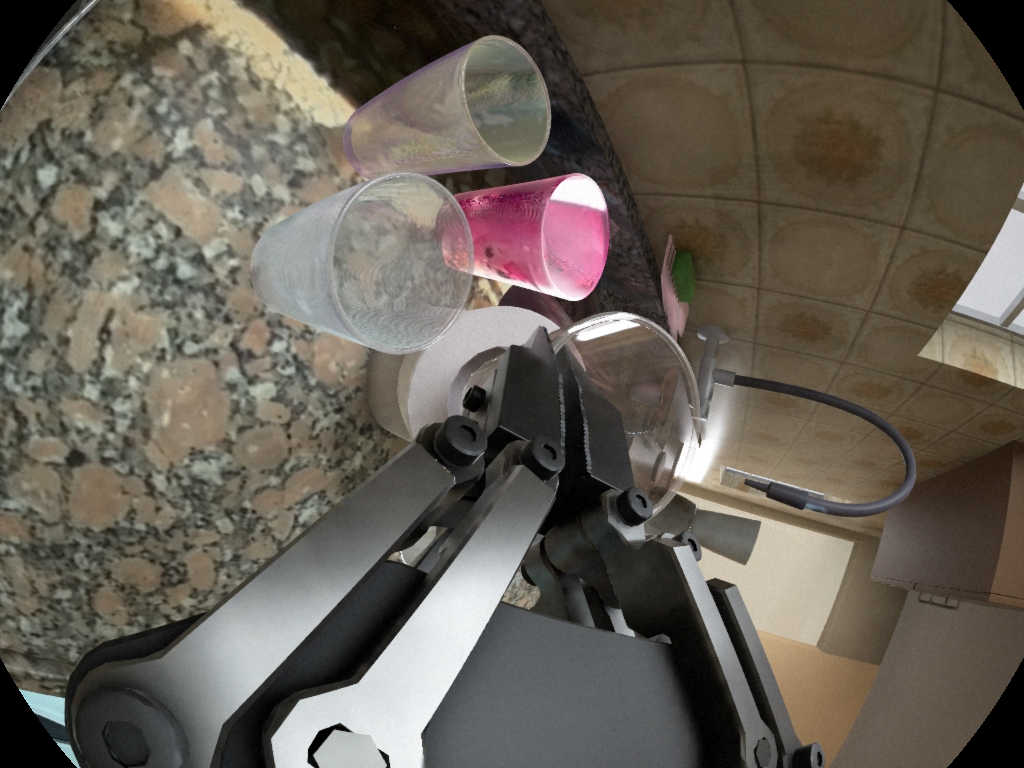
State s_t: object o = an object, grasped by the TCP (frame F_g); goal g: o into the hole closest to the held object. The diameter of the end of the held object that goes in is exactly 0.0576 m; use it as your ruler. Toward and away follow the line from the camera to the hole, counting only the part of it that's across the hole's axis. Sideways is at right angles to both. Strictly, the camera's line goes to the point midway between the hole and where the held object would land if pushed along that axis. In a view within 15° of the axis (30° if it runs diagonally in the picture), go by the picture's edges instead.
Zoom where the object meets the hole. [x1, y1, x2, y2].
[390, 290, 700, 600]
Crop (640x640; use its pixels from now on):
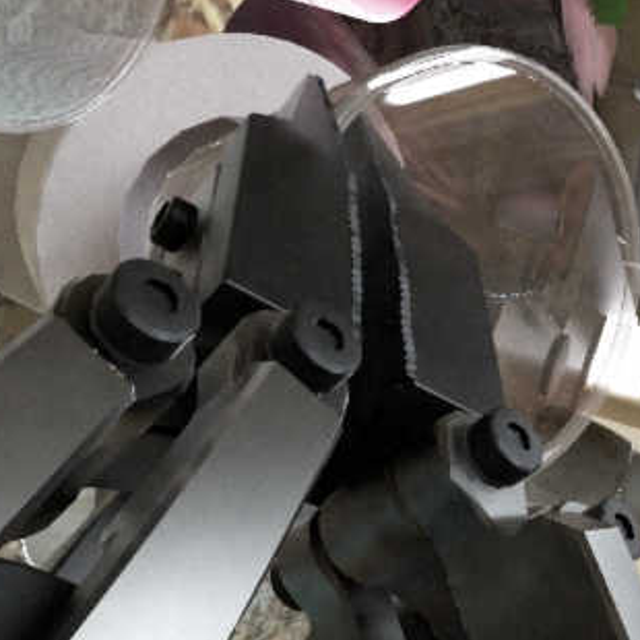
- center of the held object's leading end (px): (243, 243)
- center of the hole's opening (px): (237, 237)
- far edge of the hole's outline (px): (332, 286)
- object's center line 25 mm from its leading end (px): (287, 250)
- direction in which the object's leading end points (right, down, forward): [-0.38, 0.00, 0.93]
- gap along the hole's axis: 4 mm
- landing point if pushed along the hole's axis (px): (237, 240)
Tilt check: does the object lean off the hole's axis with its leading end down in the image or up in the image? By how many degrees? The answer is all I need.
7 degrees down
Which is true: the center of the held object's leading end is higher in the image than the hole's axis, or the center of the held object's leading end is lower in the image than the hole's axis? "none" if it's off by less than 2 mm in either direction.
none
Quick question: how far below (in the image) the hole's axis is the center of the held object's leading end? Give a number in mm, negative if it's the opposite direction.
1
